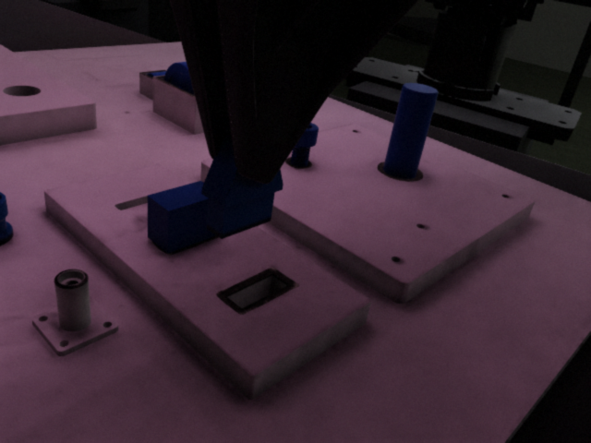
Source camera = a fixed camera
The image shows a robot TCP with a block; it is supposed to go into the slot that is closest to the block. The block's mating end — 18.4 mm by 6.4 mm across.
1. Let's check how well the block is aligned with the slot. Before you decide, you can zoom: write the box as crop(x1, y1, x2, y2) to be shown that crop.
crop(130, 140, 360, 370)
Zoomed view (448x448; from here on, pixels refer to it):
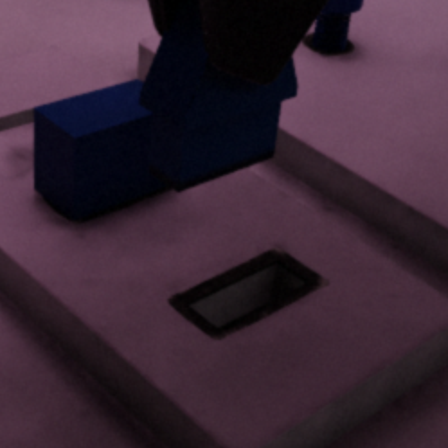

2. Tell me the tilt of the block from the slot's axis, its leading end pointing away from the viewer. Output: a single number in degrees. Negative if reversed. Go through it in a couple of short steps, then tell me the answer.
If it were straight, the block would be seen about 59° from end-on
It's seen about 60° from end-on
Its back end leans 60 - 59 = 1° away from the viewer, so its leading end points toward the viewer
Answer: -1

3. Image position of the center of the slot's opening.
(249, 291)

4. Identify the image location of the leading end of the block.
(213, 164)

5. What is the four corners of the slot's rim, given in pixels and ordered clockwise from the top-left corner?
(185, 303), (277, 259), (309, 281), (217, 328)

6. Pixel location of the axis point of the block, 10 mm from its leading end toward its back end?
(220, 102)

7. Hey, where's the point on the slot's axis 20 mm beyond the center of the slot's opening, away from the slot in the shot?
(262, 182)

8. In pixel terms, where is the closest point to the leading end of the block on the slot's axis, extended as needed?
(264, 170)

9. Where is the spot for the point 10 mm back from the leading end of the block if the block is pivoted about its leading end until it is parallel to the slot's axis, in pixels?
(219, 103)

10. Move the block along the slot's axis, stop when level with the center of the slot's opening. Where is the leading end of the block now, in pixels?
(201, 287)
